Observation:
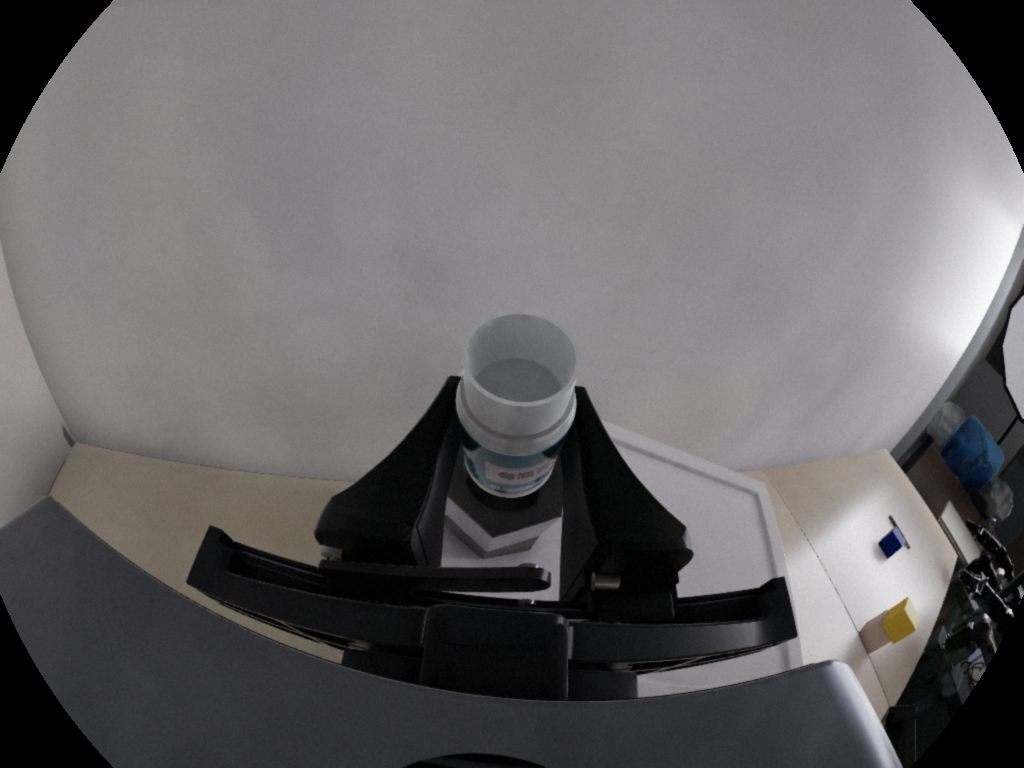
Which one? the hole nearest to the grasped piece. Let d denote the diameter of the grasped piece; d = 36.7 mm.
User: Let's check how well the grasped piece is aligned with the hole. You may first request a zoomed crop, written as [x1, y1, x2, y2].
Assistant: [340, 280, 640, 580]
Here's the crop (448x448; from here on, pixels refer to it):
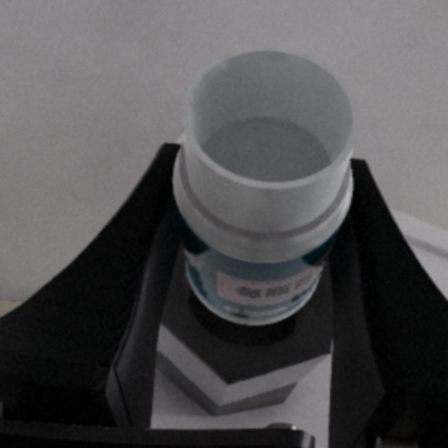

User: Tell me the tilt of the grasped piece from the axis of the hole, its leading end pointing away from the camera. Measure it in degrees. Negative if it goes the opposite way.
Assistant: -1
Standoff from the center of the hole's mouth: 23 mm
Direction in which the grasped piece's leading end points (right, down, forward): [-0.05, 0.54, 0.84]
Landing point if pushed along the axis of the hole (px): (245, 288)
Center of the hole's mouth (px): (251, 282)
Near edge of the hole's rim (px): (232, 344)
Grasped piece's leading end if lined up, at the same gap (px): (259, 255)
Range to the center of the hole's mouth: 17.9 cm
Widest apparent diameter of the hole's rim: 132 px
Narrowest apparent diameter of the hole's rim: 123 px
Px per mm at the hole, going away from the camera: 3.0
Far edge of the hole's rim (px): (267, 225)

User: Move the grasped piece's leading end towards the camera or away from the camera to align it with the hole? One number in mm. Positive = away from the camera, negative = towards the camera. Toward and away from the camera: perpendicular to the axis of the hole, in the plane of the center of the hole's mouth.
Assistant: 3

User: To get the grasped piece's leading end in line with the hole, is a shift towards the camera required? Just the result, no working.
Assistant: No
